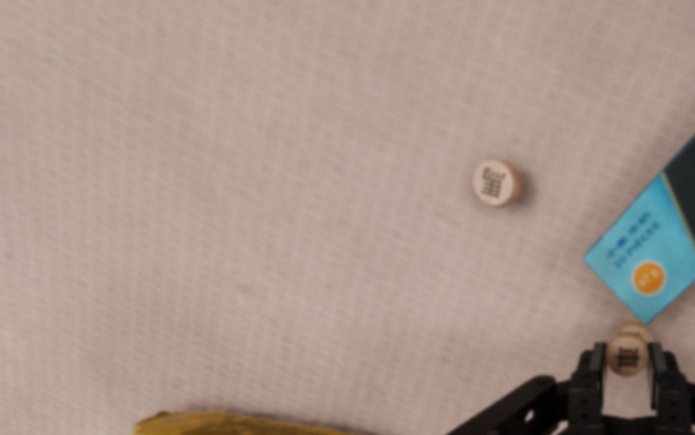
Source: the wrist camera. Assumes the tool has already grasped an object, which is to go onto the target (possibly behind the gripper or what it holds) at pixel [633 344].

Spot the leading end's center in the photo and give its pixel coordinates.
[627, 351]
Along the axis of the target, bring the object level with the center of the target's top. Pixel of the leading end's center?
[627, 344]
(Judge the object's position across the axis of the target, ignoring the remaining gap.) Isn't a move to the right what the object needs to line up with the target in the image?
Yes
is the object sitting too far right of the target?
no
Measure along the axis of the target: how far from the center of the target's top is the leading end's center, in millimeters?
Unclear when looking along the axis: probably 11 to 35 mm. A look from the side would settle it.
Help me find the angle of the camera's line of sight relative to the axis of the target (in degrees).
14°
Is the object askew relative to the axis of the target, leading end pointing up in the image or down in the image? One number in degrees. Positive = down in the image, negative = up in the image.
-5
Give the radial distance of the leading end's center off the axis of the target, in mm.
3.8 mm
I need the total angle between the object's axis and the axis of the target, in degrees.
6°
